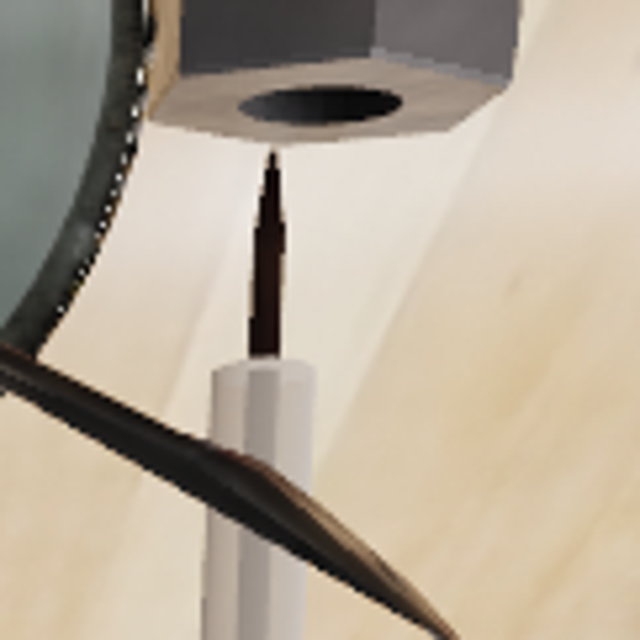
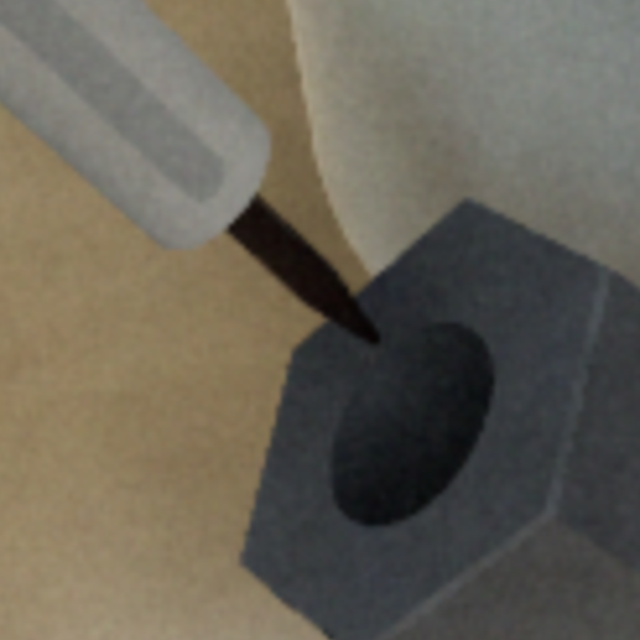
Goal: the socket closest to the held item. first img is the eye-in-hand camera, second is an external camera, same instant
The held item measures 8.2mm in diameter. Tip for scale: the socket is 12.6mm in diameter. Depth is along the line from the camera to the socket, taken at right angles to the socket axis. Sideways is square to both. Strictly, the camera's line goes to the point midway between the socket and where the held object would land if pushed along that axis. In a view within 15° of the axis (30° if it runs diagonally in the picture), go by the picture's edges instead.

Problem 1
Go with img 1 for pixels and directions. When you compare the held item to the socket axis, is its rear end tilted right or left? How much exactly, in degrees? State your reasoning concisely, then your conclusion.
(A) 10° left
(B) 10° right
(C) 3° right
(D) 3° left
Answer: Leading end at (272, 151)
30 mm back along its center line: (254, 559)
If it were straight, that would be at (237, 564)
The difference has a component of 16.9 px right
At about 12.51 px/mm, that's 16.9 / 12.51 = 1.4 mm
Its rear end leans asin(1.4 / 30) = 3° that way, so its leading end points left
So: C
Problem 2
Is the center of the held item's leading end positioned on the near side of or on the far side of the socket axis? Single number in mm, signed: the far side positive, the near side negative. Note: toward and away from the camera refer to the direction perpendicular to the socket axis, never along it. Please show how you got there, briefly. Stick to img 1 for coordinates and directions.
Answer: Img 1: leading end at (272, 151), socket at (320, 106)
Img 2: leading end at (375, 340), socket at (409, 424)
Let g be the gap along the axis, d the offset away from img 1's camera, and s the offset to the right in img 1
s ≈ -3.3 mm
In img 1 it looks 2.9 mm out along the axis: 0.98 g + 0.21 d = 2.9
In img 2 it looks -2.9 mm across the axis (down is positive): 0.95 d + 0.31 s = -2.9
Solving: g = 3.4 mm, d = -2.0 mm
So: -2.0
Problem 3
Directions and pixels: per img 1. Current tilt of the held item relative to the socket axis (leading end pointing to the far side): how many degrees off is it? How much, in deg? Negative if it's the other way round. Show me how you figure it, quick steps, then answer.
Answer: If it were straight, the held item would be seen about 79° from end-on
It's seen about 70° from end-on
Its rear end leans 79 - 70 = 9° to the near side, so its leading end points to the far side
So: 9
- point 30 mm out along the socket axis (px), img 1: (282, 522)
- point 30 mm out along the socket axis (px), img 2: (11, 173)
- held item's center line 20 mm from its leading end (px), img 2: (160, 137)
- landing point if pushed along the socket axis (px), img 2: (414, 365)
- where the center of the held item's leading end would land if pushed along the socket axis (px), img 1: (277, 100)
